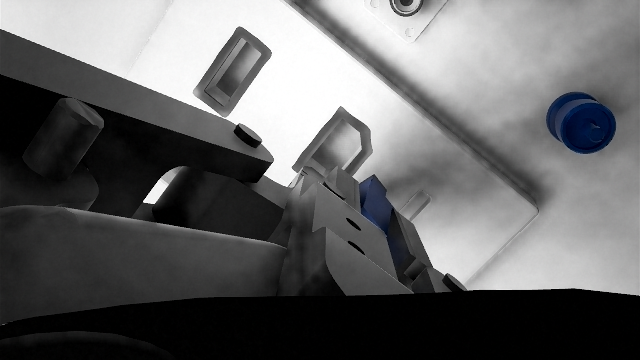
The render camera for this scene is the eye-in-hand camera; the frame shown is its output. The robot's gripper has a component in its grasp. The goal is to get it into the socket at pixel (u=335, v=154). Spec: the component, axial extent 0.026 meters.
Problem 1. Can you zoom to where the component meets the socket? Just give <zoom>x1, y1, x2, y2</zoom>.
<zoom>250, 60, 500, 310</zoom>
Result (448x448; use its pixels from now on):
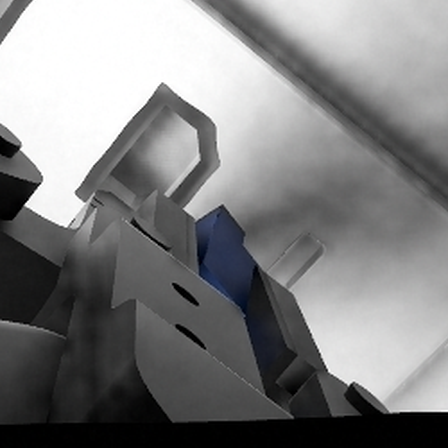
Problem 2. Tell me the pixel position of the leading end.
(196, 250)
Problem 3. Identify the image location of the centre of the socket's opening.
(153, 168)
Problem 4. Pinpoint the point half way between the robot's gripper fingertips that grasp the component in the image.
(177, 307)
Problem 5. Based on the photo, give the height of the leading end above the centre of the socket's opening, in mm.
6 mm
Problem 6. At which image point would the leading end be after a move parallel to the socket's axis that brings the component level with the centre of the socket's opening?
(199, 238)
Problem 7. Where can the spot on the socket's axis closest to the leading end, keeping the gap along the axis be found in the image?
(148, 178)
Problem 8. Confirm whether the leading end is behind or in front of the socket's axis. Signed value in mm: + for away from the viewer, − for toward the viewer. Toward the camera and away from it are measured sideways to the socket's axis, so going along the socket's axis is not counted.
8
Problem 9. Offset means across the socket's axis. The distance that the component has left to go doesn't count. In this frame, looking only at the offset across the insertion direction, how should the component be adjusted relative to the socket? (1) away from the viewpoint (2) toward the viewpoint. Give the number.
2
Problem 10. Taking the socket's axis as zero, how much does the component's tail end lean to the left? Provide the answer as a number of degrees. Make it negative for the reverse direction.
1
